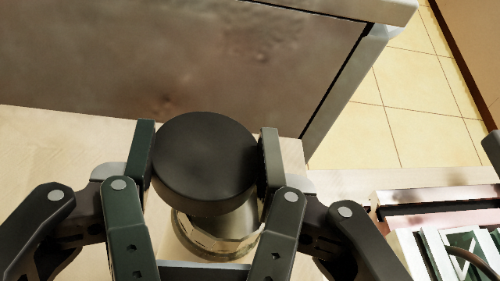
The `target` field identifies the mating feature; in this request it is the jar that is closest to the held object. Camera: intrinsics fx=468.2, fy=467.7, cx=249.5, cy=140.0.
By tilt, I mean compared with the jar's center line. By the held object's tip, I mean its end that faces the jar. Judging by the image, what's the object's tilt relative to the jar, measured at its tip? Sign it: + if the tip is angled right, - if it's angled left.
5°

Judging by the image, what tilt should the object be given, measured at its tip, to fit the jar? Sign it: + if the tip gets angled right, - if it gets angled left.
-5°

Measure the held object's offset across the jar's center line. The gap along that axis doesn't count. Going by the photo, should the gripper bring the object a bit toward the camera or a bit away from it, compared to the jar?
A bit toward the camera, 6.2 mm.

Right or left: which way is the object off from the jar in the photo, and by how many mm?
Left, 14.4 mm
